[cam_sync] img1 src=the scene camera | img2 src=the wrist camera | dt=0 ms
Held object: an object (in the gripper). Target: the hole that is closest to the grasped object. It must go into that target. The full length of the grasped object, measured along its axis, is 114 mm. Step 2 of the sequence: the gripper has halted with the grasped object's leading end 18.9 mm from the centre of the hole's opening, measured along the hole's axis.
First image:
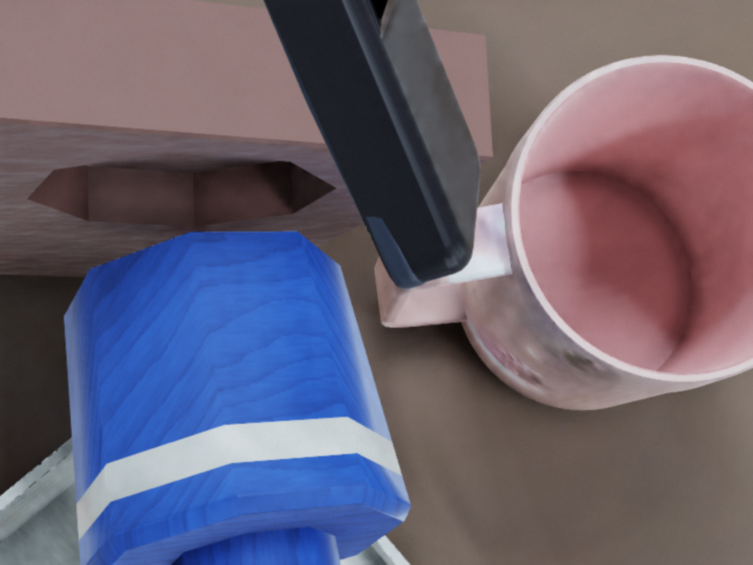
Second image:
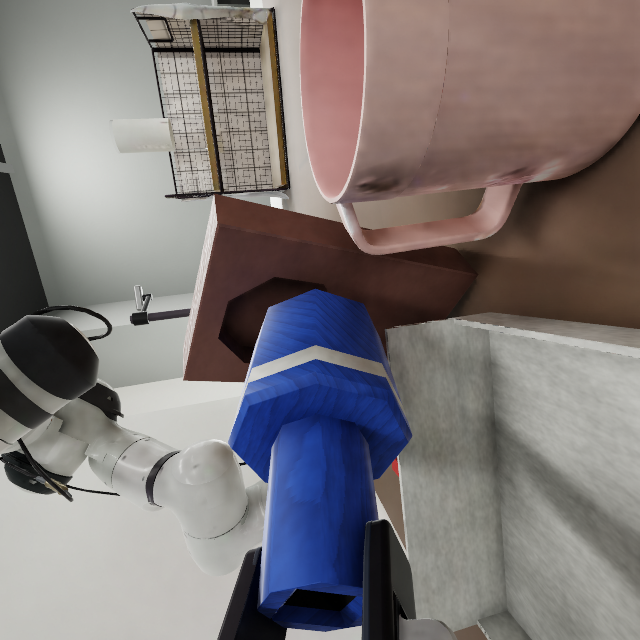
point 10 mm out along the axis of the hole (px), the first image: (183, 237)
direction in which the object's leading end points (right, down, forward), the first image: [-0.21, -0.90, 0.38]
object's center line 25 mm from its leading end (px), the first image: (221, 391)
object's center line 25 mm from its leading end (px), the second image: (318, 376)
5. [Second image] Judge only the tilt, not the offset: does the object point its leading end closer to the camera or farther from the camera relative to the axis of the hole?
farther
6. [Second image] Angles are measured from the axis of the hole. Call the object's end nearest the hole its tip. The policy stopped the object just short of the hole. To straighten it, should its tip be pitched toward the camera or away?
Its tip should be pitched toward the camera.
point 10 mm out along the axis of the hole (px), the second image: (284, 339)
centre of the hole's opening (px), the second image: (281, 326)
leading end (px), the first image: (203, 289)
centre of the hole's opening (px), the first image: (182, 193)
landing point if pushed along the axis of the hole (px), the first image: (201, 209)
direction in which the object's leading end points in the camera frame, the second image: [-0.02, -0.59, 0.81]
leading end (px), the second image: (318, 341)
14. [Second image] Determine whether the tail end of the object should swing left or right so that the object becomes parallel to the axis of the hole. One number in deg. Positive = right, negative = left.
+11
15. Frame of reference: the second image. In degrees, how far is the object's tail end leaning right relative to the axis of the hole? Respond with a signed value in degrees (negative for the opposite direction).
-11
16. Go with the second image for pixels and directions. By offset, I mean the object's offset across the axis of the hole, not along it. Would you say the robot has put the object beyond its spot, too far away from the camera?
No
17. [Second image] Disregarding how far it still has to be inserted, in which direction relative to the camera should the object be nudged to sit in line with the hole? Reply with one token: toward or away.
away
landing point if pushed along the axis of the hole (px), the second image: (309, 316)
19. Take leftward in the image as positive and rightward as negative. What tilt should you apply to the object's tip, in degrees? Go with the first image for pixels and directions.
-8°
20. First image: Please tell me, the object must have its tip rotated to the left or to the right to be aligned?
To the right.
